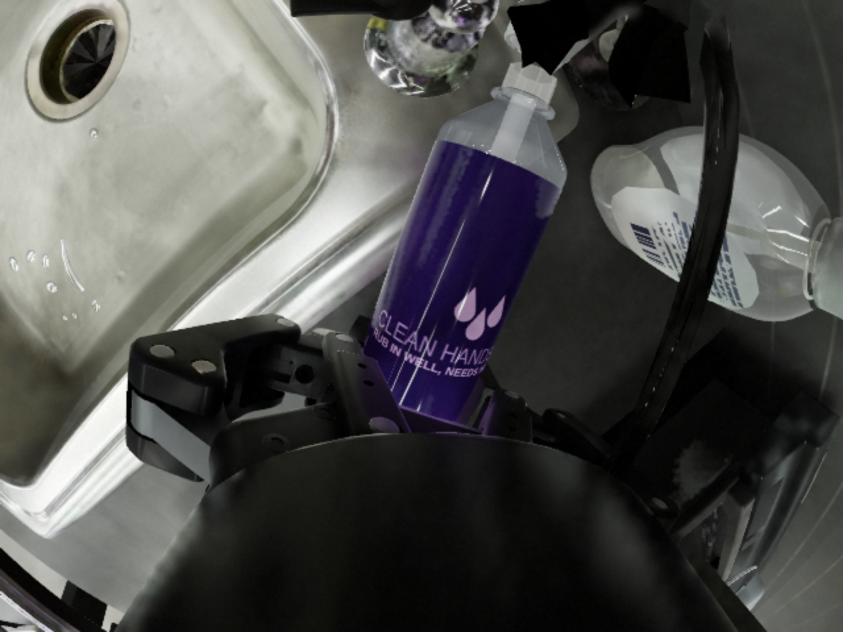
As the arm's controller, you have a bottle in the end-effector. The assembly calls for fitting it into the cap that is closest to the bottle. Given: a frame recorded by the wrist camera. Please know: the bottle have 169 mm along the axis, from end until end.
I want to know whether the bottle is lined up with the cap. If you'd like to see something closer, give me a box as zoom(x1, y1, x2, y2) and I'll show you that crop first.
zoom(390, 20, 650, 280)
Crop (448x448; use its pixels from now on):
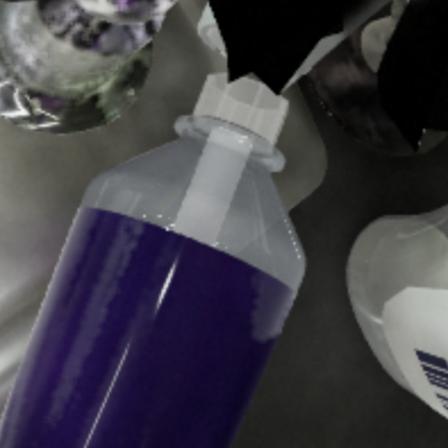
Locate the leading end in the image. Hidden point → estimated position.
[248, 93]
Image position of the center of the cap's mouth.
[253, 49]
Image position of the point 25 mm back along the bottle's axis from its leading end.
[208, 195]
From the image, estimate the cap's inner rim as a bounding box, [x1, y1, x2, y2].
[207, 25, 299, 72]
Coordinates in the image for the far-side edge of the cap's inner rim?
[248, 64]
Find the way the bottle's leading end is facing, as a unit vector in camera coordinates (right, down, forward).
[0.35, -0.88, -0.32]
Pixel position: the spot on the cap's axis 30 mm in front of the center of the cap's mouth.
[206, 171]
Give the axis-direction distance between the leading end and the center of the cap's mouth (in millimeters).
9.5
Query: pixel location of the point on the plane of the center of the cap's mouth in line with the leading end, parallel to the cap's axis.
[262, 56]
